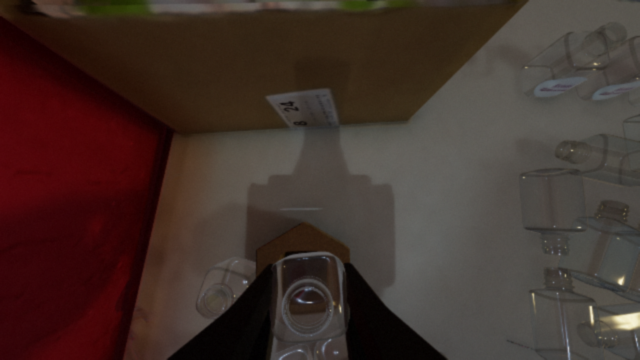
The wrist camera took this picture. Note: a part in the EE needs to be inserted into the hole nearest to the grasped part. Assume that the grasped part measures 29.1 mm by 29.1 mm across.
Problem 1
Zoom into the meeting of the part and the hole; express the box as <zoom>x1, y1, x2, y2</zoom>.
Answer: <zoom>240, 200, 400, 360</zoom>
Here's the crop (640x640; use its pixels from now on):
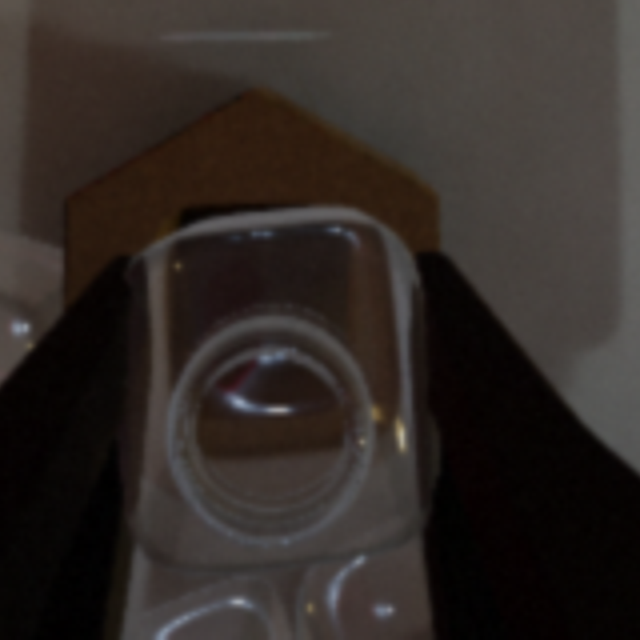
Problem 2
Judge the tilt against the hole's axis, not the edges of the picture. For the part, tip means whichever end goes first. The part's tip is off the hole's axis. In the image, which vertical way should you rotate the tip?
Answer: Up
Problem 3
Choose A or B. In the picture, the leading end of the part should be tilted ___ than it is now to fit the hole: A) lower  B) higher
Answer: B
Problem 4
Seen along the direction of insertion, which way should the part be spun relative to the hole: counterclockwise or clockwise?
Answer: It should be spun clockwise.
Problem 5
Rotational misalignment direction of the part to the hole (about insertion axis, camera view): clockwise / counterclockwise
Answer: counterclockwise
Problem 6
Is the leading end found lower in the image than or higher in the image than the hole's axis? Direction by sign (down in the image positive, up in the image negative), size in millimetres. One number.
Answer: -2.1
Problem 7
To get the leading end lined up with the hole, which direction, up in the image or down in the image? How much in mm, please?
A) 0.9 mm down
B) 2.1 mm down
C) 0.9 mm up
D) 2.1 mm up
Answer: B
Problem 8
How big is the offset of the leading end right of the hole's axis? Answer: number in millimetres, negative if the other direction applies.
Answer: 5.0
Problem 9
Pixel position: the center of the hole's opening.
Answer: (251, 309)
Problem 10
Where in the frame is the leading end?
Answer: (282, 327)
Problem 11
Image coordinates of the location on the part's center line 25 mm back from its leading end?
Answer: (278, 361)
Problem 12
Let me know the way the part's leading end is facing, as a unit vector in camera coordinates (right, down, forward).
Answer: [-0.02, 0.23, 0.97]
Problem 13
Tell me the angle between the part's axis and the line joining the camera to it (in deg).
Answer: 8
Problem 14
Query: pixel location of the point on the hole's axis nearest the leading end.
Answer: (242, 344)
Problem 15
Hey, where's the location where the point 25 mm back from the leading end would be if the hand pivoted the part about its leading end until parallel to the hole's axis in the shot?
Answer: (274, 383)
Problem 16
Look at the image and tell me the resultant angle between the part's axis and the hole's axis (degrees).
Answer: 5
